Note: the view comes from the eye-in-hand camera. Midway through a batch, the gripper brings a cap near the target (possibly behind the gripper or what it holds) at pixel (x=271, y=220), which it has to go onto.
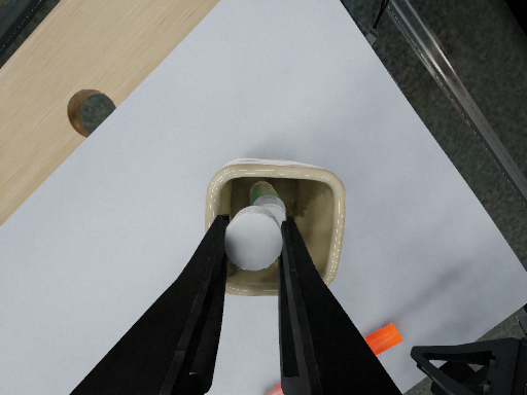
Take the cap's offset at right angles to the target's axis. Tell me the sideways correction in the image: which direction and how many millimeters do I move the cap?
Right, 10.2 mm
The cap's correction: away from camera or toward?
Away from the camera.
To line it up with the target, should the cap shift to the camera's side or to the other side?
the other side
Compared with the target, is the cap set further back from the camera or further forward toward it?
Further forward
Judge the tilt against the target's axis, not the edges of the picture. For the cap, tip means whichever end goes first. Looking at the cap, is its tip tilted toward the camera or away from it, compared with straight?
away
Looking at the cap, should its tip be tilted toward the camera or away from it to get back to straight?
toward
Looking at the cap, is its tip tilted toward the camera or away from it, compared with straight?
away
